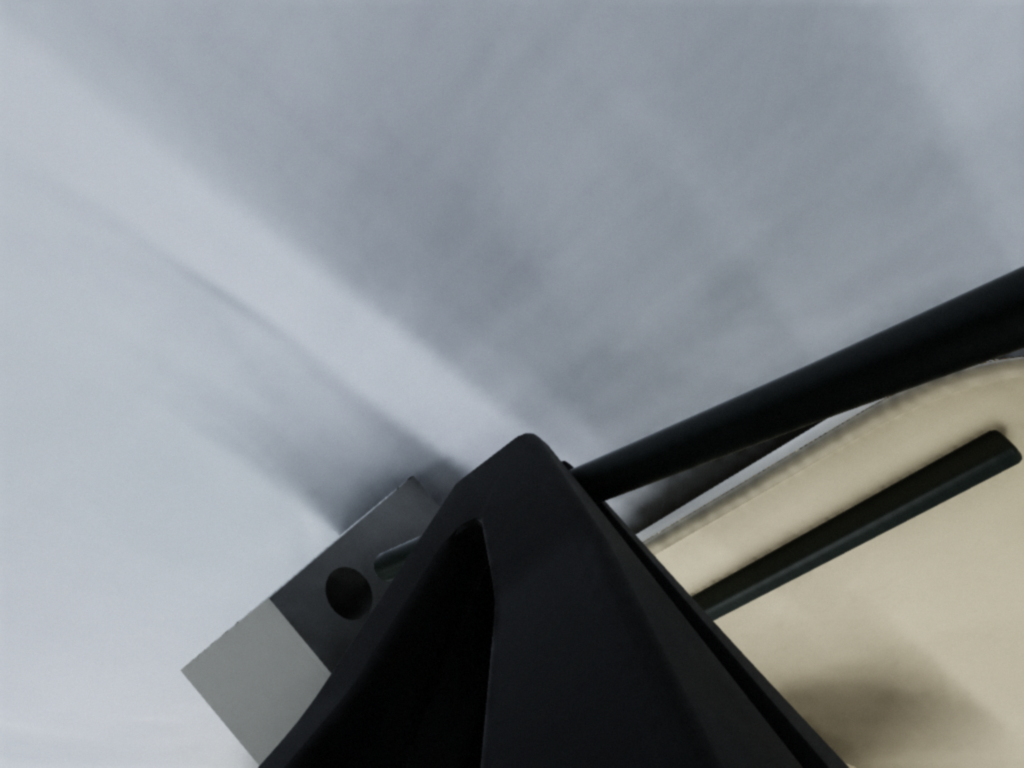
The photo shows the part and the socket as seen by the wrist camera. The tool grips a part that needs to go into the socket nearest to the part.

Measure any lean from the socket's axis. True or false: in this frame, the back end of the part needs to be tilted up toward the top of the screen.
True
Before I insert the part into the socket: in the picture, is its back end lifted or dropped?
Dropped
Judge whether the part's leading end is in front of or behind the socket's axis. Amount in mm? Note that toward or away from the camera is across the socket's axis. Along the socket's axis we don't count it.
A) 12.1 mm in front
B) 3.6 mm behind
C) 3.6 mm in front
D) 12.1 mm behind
B
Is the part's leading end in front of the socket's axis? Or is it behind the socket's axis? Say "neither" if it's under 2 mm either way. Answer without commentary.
behind
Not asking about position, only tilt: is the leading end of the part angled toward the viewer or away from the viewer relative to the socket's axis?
away
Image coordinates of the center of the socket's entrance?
(349, 592)
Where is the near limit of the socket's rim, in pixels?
(331, 606)
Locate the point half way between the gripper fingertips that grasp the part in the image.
(515, 475)
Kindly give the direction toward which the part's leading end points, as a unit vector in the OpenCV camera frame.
[-0.68, 0.41, 0.60]
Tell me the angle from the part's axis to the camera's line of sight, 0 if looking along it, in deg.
35°
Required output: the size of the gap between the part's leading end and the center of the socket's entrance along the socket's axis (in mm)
4.9 mm
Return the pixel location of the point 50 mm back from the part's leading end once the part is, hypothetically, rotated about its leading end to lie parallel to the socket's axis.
(633, 380)
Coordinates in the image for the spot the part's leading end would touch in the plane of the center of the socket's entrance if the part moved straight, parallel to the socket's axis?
(364, 581)
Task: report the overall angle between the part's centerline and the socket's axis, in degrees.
15°
